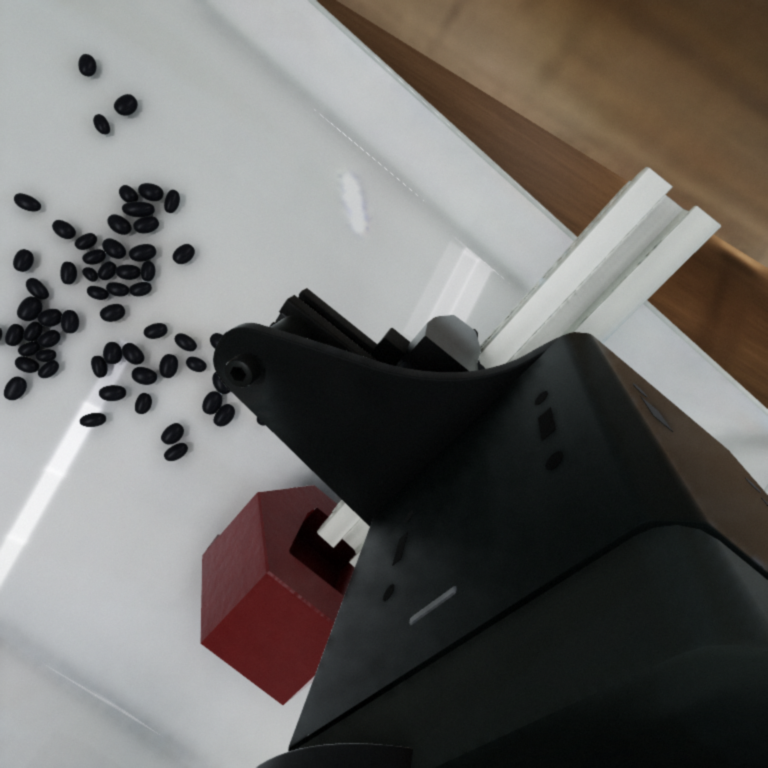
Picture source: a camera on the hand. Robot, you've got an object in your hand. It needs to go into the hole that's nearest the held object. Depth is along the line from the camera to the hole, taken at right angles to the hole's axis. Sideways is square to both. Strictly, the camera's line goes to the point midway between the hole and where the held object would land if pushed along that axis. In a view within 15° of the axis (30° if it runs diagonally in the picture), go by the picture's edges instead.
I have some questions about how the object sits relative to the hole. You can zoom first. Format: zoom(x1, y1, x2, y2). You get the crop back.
zoom(240, 470, 420, 650)
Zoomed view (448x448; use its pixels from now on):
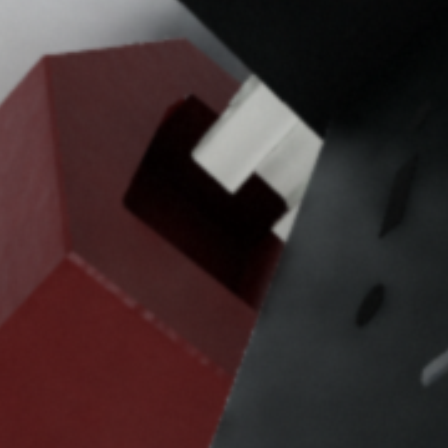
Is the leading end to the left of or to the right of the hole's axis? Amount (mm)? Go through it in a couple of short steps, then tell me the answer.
Leading end at [284, 164], hole at [225, 196]
Gap along the axis ≈ 7.9 mm
Pushed straight in, it lands at [245, 203]
Its miss has a component of 19.7 px to the right
Scale that way ≈ 7.89 px/mm
Offset = 19.7 / 7.89 = 2.5 mm
=> right, 2.5 mm
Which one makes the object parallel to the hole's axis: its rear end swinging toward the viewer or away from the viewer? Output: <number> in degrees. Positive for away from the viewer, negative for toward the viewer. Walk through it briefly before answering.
Leading end at [284, 164]
10 mm back along its center line: [331, 114]
If it were straight, that would be at [334, 112]
The difference has a component of 3.3 px toward the viewer
At about 3.59 px/mm, that's 3.3 / 3.59 = 0.9 mm
Its rear end leans asin(0.9 / 10) = 5° that way, so its leading end points away from the viewer
=> +5
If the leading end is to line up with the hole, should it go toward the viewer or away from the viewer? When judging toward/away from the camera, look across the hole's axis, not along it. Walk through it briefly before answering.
Leading end at [284, 164], hole at [225, 196]
Gap along the axis ≈ 7.9 mm
Pushed straight in, it lands at [245, 203]
Its miss has a component of 9.8 px away from the viewer
Scale that way ≈ 4.35 px/mm
Offset = 9.8 / 4.35 = 2.3 mm
=> toward
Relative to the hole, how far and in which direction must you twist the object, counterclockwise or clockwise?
Twist it 8° counterclockwise.
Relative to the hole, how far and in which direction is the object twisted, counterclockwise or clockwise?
It's twisted 8° clockwise.
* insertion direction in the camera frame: [-0.65, 0.73, 0.23]
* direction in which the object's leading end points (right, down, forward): [-0.61, 0.73, 0.31]
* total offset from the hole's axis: 3.4 mm
